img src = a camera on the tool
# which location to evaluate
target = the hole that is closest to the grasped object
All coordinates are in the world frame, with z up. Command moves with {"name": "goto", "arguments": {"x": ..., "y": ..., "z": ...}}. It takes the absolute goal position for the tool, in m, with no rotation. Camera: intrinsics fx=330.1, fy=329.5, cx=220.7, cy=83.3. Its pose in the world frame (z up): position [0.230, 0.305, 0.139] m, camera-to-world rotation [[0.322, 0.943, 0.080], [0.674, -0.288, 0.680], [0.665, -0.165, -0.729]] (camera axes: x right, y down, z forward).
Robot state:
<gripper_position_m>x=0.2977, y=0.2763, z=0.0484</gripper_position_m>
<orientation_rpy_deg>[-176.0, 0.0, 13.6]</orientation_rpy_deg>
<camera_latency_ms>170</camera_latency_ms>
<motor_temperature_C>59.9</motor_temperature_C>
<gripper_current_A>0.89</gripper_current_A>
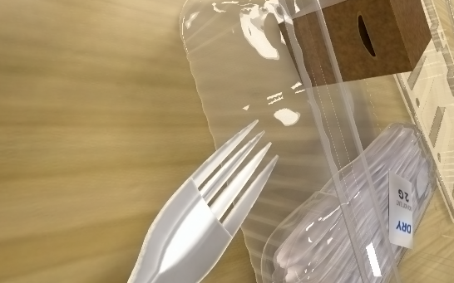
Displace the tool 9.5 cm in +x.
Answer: {"name": "goto", "arguments": {"x": 0.3927, "y": 0.2763, "z": 0.0484}}
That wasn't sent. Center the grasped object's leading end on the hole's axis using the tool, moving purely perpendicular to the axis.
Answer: {"name": "goto", "arguments": {"x": 0.2980, "y": 0.2764, "z": 0.0478}}
